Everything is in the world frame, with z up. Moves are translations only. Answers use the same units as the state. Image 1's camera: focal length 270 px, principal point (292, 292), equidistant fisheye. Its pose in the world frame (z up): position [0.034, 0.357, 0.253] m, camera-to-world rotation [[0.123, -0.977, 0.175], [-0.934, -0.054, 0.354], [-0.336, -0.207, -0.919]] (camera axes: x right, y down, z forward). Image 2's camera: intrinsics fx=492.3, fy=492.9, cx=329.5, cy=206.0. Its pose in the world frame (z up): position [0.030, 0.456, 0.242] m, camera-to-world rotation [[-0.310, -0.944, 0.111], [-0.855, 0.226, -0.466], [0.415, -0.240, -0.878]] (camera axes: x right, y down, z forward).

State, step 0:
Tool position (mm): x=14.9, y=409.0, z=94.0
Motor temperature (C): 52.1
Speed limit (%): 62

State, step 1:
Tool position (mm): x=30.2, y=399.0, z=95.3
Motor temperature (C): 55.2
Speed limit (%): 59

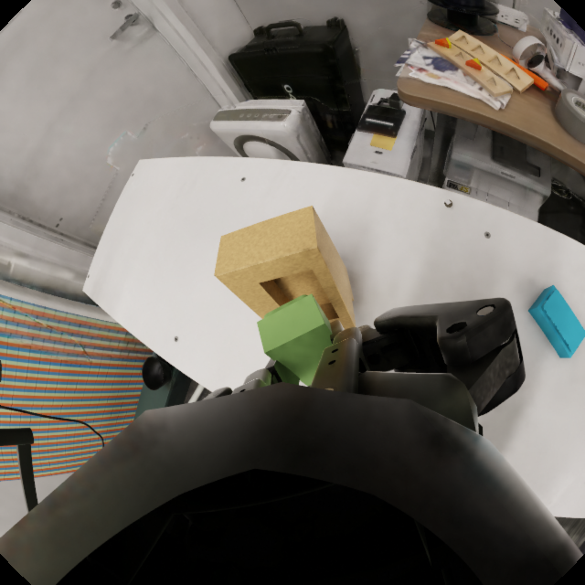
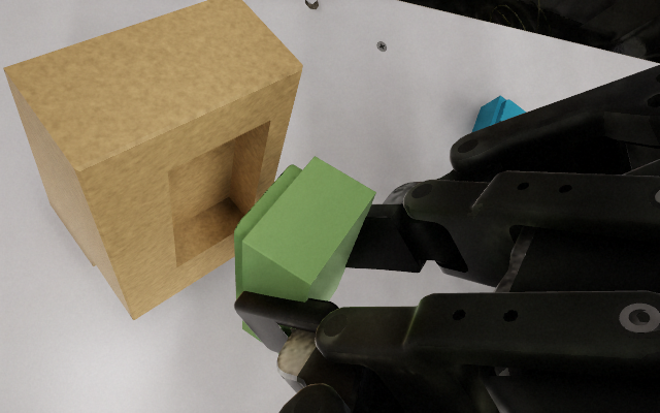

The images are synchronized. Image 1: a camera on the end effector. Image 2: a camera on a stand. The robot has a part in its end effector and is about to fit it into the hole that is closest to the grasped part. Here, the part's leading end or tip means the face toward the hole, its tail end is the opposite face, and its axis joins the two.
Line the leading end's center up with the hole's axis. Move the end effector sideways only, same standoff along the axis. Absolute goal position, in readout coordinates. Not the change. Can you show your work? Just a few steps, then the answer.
Now at x=30.2, y=399.0, z=95.3
Move by x=-1.7, y=0.4, z=-4.8
x: 30.2 - 1.7 = 28.5
y: 399.0 + 0.4 = 399.4
z: 95.3 - 4.8 = 90.5
Answer: x=28.5, y=399.4, z=90.5
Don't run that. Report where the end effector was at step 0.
x=14.9, y=409.0, z=94.0
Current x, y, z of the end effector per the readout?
x=30.2, y=399.0, z=95.3
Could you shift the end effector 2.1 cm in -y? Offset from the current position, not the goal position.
x=0.0, y=-21.0, z=0.0
